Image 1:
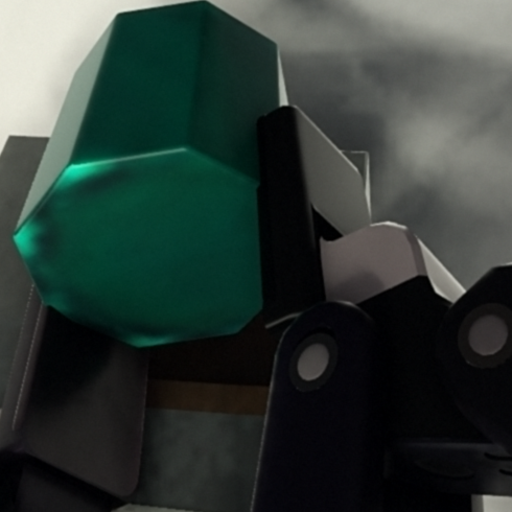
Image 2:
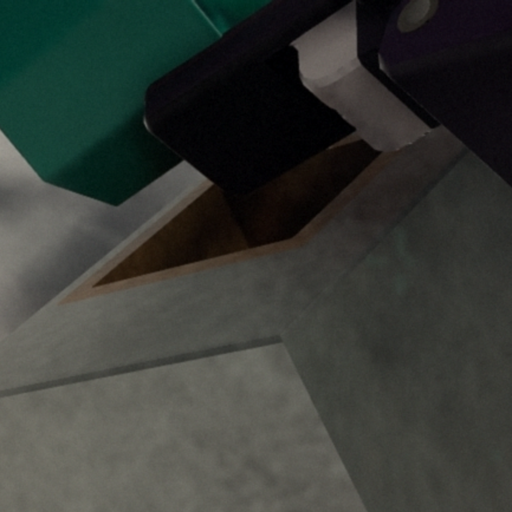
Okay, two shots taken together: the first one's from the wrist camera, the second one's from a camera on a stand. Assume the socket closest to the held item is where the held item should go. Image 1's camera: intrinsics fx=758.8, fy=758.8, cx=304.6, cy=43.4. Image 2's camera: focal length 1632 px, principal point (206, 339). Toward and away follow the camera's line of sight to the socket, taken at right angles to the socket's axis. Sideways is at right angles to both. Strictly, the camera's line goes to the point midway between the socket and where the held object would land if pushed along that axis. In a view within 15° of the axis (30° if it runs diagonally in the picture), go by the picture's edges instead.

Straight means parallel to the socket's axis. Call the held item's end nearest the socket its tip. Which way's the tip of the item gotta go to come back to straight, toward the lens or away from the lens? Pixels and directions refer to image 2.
Away
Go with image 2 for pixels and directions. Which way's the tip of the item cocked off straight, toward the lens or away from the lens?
Toward
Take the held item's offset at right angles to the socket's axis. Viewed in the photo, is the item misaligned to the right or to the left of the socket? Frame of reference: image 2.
Right
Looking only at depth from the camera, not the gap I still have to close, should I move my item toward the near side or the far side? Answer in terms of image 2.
Toward the far side.
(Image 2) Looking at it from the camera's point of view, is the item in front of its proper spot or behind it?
front
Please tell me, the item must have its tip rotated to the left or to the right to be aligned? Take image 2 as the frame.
To the left.
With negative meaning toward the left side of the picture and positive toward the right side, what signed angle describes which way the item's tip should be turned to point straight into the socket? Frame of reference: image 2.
-12.2°
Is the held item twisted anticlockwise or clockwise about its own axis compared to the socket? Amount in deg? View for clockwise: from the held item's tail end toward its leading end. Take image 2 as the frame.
10.8° anticlockwise
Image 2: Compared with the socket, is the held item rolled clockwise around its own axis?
No
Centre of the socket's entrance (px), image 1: (212, 269)
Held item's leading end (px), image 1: (196, 243)
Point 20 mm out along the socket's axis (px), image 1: (192, 214)
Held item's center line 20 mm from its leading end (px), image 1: (170, 159)
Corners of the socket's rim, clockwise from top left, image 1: (143, 172), (326, 182), (301, 393), (80, 372)
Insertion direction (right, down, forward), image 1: [0.08, 0.69, 0.72]
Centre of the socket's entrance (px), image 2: (250, 207)
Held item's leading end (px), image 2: (221, 126)
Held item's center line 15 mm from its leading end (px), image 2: (161, 50)
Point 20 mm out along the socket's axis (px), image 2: (194, 94)
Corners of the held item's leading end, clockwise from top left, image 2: (155, 164), (335, 37), (298, 83), (111, 213)
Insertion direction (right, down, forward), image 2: [0.44, 0.85, 0.29]
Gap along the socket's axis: 13.8 mm
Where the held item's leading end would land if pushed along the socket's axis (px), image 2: (259, 204)
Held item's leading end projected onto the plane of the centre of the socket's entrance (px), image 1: (210, 279)
